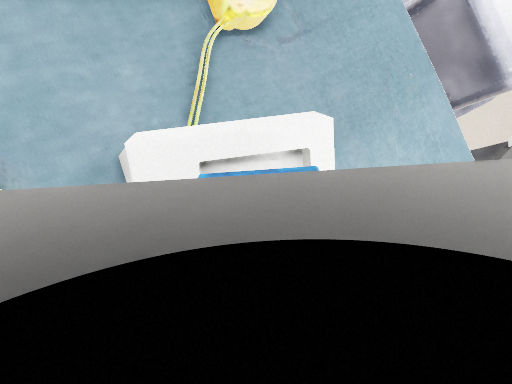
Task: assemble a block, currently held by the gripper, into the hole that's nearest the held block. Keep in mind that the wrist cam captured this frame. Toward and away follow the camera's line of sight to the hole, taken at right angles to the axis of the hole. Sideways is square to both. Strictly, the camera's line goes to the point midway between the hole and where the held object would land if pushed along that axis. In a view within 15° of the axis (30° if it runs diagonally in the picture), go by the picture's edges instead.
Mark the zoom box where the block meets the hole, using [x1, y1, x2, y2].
[160, 120, 360, 320]
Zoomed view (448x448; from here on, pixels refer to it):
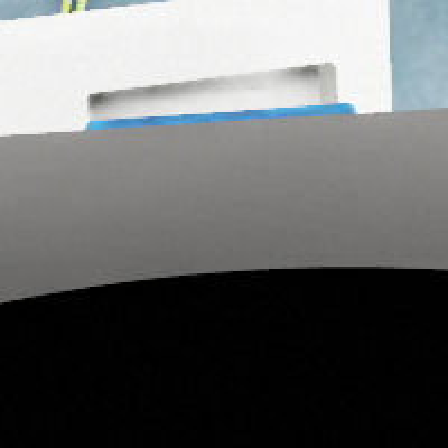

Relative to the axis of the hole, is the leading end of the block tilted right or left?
right

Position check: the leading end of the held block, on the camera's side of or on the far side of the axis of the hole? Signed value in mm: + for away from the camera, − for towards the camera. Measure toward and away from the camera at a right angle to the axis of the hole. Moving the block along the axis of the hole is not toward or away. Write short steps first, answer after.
Leading end at (228, 225), hole at (224, 195)
Gap along the axis ≈ 12.4 mm
Pushed straight in, it lands at (221, 207)
Its miss has a component of 9.6 px away from the camera
Scale that way ≈ 3.55 px/mm
Offset = 9.6 / 3.55 = 2.7 mm
Final answer: 2.7

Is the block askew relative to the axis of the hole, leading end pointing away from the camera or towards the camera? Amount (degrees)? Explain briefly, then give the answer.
Leading end at (228, 225)
10 mm back along its center line: (229, 249)
If it were straight, that would be at (235, 241)
The difference has a component of 5.0 px away from the camera
At about 3.85 px/mm, that's 5.0 / 3.85 = 1.3 mm
Its back end leans asin(1.3 / 10) = 7° that way, so its leading end points towards the camera
Final answer: 7° towards

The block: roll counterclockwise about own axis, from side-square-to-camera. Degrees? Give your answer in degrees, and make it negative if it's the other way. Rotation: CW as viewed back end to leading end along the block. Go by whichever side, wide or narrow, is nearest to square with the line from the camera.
3

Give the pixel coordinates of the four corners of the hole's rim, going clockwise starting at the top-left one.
(84, 94), (336, 61), (348, 286), (120, 322)

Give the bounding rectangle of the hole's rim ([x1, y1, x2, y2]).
[84, 61, 348, 322]

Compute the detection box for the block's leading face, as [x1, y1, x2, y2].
[83, 102, 356, 330]

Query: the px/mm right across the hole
3.8

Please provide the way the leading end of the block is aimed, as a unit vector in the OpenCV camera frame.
[0.00, -0.49, 0.87]

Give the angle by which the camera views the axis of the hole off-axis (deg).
22

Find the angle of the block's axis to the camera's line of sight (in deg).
34

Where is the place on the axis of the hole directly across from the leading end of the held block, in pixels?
(232, 213)
